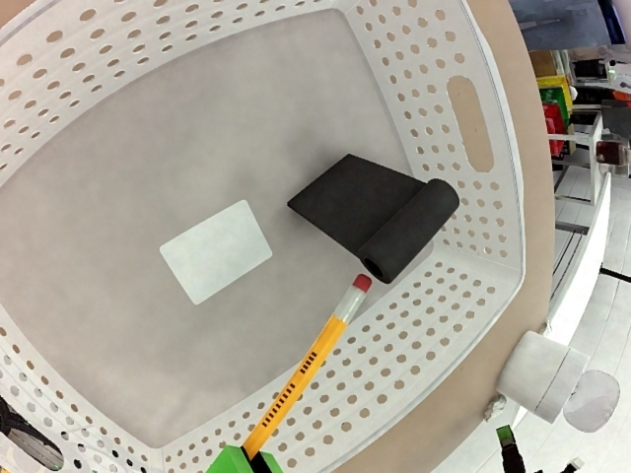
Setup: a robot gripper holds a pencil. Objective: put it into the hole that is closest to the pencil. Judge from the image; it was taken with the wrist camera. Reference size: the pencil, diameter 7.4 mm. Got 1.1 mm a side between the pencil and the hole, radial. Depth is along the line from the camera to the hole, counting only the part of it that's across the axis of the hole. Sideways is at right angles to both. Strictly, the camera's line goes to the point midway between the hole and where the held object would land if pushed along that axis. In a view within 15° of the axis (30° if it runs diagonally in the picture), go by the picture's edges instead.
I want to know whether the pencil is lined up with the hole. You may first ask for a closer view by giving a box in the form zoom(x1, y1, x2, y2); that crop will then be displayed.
zoom(280, 230, 410, 360)
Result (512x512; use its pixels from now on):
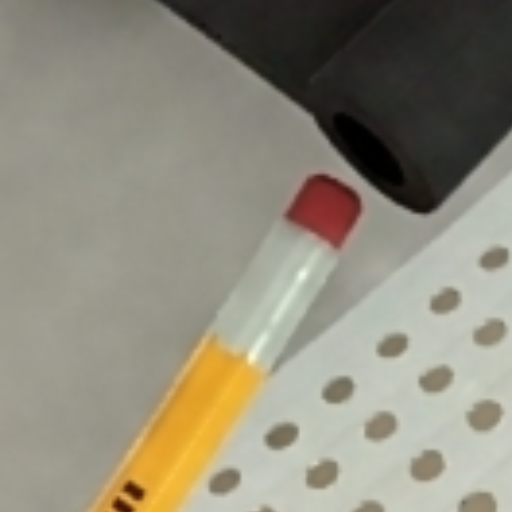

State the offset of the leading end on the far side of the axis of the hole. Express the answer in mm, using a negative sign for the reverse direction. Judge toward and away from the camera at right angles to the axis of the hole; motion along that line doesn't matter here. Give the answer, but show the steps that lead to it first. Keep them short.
Leading end at [340, 186], hole at [368, 150]
Gap along the axis ≈ 3.3 mm
Pushed straight in, it lands at [362, 163]
Its miss has a component of 13.7 px further from the camera
Scale that way ≈ 2.81 px/mm
Offset = 13.7 / 2.81 = 4.9 mm
Answer: 4.9

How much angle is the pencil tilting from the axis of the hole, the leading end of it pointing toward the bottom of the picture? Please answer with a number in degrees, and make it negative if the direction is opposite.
-15
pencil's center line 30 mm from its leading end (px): [180, 440]
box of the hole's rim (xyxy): [332, 113, 405, 186]
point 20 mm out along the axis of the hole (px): [220, 292]
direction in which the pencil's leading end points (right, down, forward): [0.54, -0.82, 0.21]
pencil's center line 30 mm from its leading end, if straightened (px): [120, 392]
